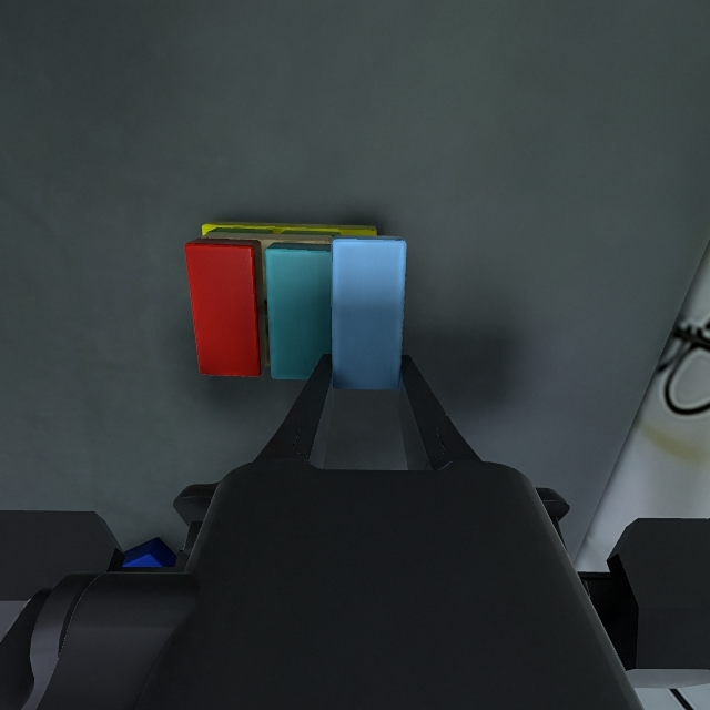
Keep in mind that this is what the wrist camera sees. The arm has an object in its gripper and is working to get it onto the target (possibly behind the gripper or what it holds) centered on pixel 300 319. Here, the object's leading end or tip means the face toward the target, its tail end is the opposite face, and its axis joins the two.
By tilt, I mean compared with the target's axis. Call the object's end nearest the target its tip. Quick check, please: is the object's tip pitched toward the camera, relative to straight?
No
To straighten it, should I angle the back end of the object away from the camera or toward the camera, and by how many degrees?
Away from the camera, 4 degrees
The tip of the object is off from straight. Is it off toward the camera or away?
away
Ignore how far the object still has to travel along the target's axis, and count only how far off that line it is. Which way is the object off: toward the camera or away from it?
Toward the camera, 10 mm.
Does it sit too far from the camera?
No.
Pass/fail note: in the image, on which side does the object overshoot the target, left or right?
Right
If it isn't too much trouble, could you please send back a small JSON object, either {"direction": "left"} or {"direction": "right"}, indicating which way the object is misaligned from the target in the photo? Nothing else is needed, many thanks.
{"direction": "right"}
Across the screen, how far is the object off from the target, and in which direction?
25 mm to the right
